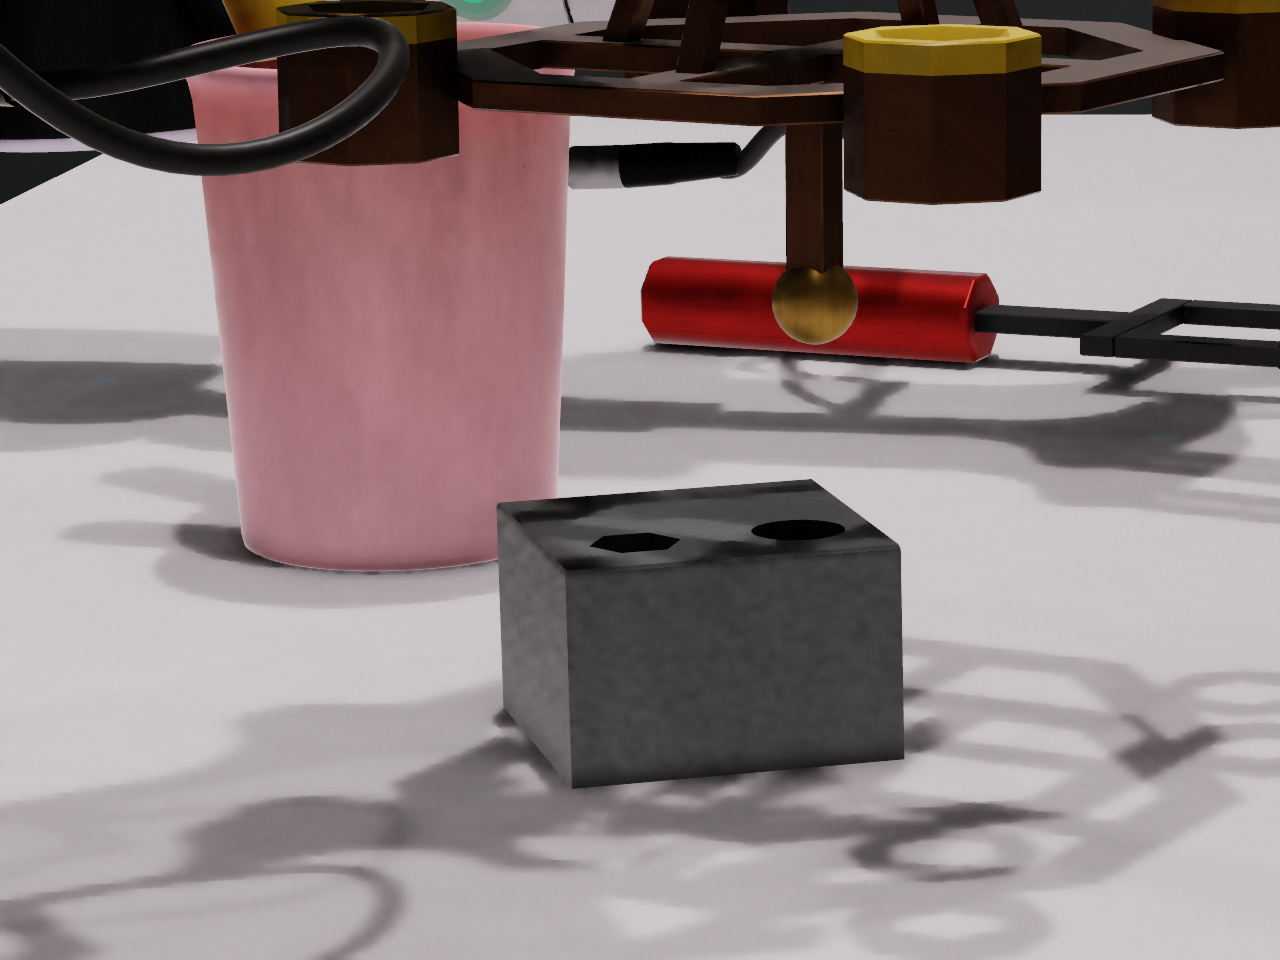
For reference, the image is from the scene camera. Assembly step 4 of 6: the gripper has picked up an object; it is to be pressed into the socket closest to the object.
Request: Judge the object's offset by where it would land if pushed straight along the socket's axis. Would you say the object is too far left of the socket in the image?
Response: No

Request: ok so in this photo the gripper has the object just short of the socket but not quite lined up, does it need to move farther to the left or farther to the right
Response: farther to the left

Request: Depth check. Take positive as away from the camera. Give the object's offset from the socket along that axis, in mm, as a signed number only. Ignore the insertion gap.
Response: -2

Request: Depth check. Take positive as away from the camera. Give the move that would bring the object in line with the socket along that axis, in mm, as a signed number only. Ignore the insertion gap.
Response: +2

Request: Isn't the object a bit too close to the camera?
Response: Yes
